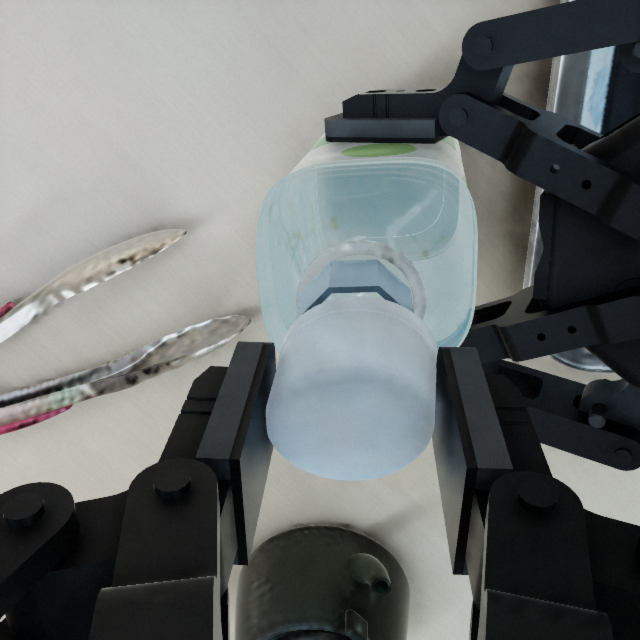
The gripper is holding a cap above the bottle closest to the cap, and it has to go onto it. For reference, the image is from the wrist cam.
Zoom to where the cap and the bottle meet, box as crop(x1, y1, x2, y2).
crop(230, 250, 470, 490)
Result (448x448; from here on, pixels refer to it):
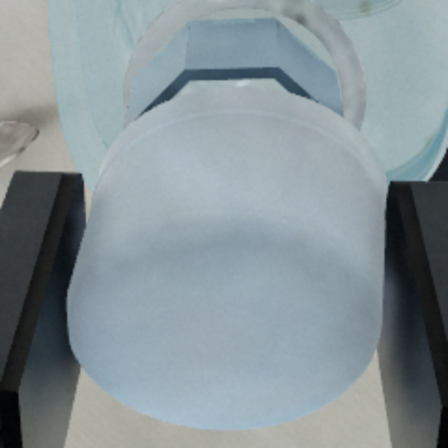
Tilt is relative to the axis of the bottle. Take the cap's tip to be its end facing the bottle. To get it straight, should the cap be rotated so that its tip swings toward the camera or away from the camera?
Away from the camera
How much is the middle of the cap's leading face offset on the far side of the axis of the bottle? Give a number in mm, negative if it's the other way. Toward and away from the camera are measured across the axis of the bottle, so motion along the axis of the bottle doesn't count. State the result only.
-0.3
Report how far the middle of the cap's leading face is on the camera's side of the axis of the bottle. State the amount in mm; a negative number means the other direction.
+0.3
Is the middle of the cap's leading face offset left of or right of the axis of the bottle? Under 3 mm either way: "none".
none
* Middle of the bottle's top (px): (235, 170)
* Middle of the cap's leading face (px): (240, 199)
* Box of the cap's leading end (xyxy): [96, 85, 387, 298]
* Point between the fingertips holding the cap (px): (232, 283)
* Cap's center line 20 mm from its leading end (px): (238, 338)
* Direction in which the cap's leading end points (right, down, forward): [0.06, -0.64, 0.77]
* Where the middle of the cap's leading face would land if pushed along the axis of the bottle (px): (240, 168)
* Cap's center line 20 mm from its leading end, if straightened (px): (240, 296)
